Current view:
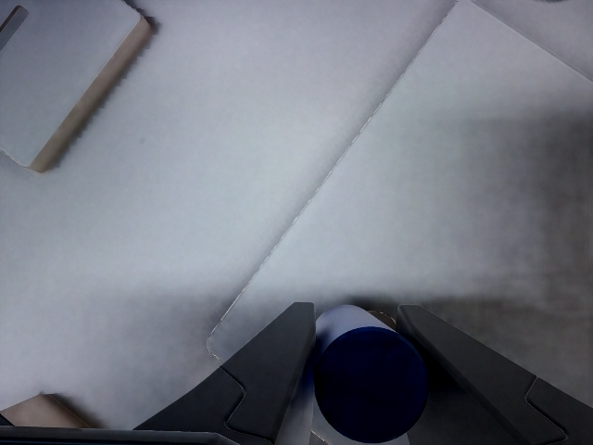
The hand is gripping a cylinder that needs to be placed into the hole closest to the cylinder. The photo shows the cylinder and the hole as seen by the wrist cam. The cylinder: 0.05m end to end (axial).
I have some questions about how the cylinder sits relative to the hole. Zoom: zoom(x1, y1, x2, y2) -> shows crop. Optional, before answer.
zoom(240, 245, 440, 445)
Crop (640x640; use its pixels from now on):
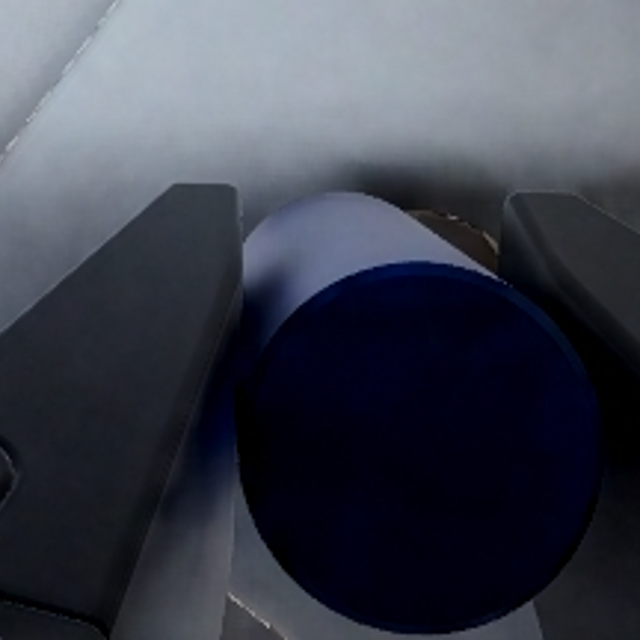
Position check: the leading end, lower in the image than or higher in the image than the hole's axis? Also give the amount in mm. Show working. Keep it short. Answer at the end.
Leading end at [339, 304], hole at [417, 329]
Gap along the axis ≈ 2.2 mm
Pushed straight in, it lands at [338, 300]
Its miss has a component of 28.0 px up in the image
Scale that way ≈ 13.98 px/mm
Offset = 28.0 / 13.98 = 2.0 mm
Answer: 2.0 mm higher
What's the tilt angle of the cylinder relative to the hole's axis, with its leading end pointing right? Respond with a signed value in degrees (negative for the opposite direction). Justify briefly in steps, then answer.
Leading end at [339, 304]
30 mm back along its center line: [377, 372]
If it were straight, that would be at [353, 374]
The difference has a component of 24.0 px right
At about 18.3 px/mm, that's 24.0 / 18.3 = 1.3 mm
Its rear end leans asin(1.3 / 30) = 2° that way, so its leading end points left
Answer: -2
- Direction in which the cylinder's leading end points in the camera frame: [0.02, 0.08, 1.00]
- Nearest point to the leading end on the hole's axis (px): [419, 333]
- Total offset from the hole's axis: 6.0 mm
